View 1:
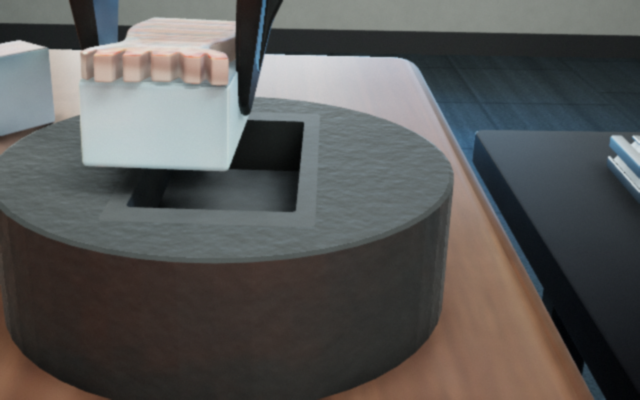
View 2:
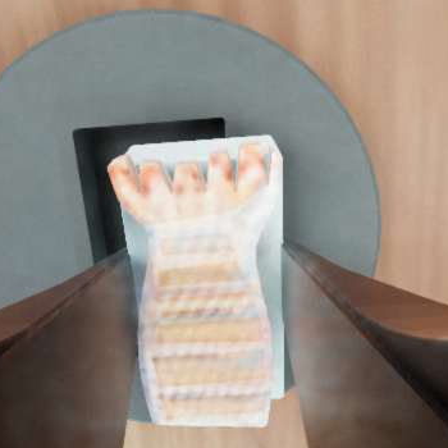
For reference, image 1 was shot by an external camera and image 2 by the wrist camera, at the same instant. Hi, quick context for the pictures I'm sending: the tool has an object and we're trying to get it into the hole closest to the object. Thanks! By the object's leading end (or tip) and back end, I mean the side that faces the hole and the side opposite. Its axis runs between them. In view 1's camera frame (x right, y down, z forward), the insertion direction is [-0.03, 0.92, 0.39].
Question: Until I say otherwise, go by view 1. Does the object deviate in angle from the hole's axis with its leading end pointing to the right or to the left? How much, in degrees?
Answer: 1° left
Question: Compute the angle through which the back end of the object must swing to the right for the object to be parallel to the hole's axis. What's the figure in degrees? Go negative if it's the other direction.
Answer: -1
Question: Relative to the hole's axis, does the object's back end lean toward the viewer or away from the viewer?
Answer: away
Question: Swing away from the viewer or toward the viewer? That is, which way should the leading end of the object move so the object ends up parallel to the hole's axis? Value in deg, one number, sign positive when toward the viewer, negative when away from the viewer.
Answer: -4
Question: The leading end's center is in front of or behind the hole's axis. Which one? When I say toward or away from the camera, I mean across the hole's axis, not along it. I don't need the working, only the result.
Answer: behind
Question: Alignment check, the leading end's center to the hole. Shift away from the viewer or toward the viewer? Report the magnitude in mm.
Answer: 3.5 mm toward
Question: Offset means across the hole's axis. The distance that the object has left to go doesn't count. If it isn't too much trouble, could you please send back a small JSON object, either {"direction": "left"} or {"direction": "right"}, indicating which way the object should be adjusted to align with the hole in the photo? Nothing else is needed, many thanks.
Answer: {"direction": "right"}
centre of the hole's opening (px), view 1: (226, 158)
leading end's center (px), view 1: (176, 136)
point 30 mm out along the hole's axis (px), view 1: (225, 54)
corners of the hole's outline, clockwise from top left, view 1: (173, 117), (304, 121), (295, 212), (125, 207)
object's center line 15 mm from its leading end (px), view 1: (176, 84)
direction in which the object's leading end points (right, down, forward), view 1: [-0.04, 0.95, 0.31]
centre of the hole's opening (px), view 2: (161, 249)
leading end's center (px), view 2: (209, 257)
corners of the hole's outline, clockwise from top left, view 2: (71, 129), (225, 117), (238, 352), (109, 358)
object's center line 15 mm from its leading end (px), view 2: (208, 282)
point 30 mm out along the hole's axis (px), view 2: (148, 291)
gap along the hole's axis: 5.6 mm
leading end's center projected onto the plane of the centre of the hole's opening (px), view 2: (209, 251)
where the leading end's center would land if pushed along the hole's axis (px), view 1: (177, 155)
